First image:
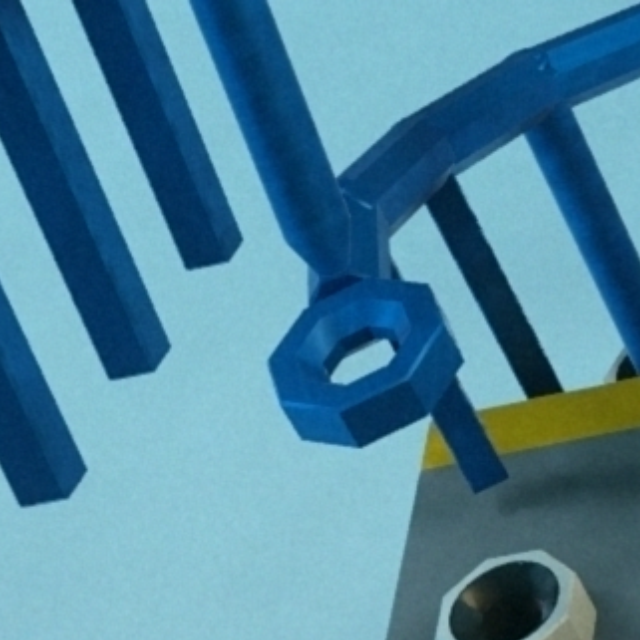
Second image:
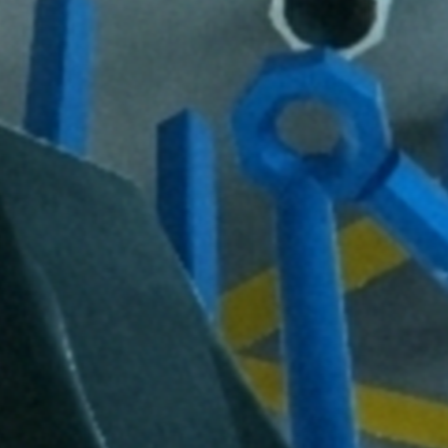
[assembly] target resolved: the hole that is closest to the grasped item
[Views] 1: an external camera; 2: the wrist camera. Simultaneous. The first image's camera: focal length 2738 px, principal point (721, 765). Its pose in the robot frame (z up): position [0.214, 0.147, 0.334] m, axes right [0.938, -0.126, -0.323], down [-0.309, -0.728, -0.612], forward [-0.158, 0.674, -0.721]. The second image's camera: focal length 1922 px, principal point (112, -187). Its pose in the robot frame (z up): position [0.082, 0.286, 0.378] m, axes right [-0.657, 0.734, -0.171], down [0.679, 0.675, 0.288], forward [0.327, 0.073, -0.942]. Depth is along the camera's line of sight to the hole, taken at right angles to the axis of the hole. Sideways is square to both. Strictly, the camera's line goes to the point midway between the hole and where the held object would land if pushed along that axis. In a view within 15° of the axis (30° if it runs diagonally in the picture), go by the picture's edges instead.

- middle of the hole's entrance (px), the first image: (354, 342)
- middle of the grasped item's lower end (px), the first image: (334, 270)
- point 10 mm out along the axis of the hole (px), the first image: (304, 256)
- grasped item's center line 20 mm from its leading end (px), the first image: (248, 51)
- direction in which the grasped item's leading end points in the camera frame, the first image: [0.28, 0.80, 0.53]
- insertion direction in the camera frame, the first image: [0.32, 0.61, 0.72]
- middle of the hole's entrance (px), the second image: (306, 137)
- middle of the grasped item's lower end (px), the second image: (299, 182)
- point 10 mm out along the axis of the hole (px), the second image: (299, 182)
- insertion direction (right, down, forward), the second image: [0.17, -0.29, 0.94]
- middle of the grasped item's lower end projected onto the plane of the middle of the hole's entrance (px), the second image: (305, 151)
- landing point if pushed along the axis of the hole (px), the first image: (367, 329)
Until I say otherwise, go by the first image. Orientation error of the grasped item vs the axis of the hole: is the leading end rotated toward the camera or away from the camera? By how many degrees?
toward, 13.2°
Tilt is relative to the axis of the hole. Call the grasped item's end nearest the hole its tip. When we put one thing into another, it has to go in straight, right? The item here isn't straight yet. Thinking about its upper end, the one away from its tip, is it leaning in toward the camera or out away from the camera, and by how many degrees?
Out away from the camera, 13.2 degrees.
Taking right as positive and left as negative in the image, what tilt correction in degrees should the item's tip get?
8.1°
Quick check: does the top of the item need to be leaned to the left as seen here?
Yes.
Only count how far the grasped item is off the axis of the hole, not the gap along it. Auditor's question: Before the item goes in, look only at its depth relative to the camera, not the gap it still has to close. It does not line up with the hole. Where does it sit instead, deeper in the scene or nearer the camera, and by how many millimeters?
Deeper in the scene, 0.6 mm
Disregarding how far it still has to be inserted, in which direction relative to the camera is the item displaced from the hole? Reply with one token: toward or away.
away
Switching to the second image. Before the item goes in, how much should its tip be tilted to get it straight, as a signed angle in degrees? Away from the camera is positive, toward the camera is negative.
+12.1°
